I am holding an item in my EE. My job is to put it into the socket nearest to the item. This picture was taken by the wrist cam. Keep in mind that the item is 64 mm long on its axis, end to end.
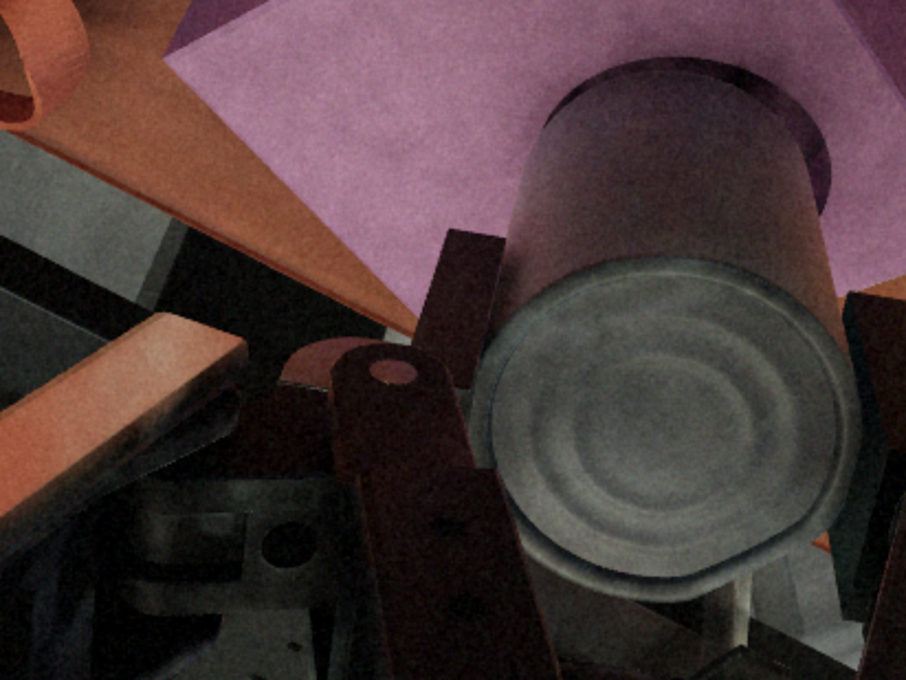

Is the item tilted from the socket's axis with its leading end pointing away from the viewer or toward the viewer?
Away
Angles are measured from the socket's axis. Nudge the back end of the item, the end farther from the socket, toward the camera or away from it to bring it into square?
Away from it
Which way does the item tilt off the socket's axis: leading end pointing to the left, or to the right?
Left
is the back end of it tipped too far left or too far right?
right
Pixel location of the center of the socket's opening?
[682, 174]
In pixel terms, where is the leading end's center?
[664, 209]
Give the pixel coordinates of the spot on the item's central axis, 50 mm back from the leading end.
[663, 377]
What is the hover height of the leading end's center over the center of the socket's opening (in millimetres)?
7.9 mm
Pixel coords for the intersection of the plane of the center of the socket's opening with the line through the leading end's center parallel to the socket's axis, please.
[668, 173]
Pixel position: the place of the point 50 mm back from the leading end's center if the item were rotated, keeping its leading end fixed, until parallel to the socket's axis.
[631, 488]
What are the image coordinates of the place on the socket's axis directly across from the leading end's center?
[678, 210]
